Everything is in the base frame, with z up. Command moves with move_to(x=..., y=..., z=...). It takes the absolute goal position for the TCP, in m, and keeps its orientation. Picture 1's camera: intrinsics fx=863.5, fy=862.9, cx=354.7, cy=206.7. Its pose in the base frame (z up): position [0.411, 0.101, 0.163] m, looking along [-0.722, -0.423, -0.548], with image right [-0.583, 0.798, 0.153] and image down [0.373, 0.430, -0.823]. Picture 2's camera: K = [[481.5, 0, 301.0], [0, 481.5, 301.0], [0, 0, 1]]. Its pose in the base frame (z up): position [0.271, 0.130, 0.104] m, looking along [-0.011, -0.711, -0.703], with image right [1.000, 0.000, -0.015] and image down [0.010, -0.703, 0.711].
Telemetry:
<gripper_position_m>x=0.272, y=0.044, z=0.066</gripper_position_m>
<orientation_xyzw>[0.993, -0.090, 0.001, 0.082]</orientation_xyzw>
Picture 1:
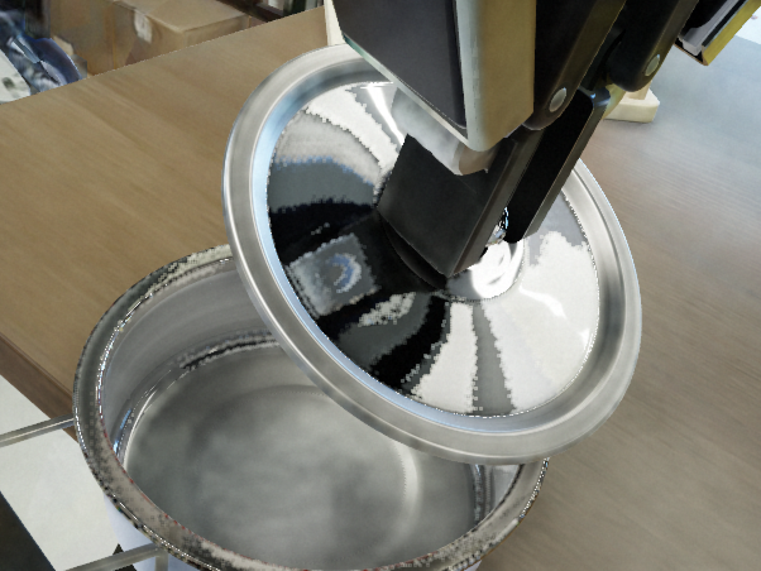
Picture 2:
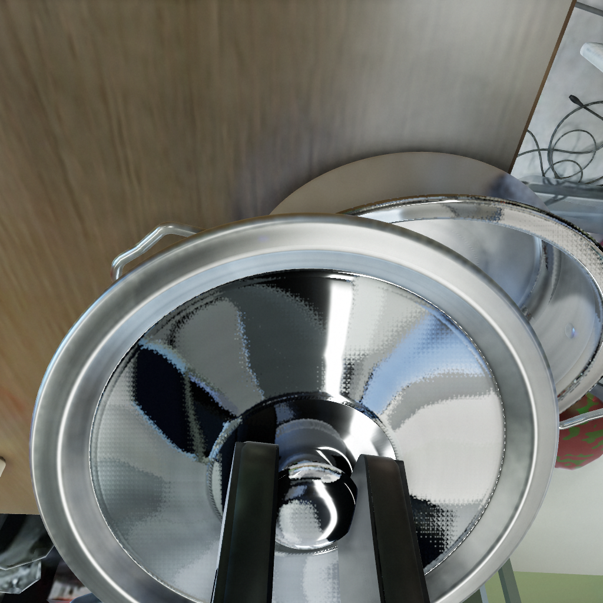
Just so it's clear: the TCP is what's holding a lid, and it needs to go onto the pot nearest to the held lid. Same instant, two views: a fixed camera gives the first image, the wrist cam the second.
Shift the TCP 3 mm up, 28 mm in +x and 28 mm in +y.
move_to(x=0.300, y=0.072, z=0.069)

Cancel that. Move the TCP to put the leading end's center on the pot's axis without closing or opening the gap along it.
move_to(x=0.298, y=0.036, z=0.066)
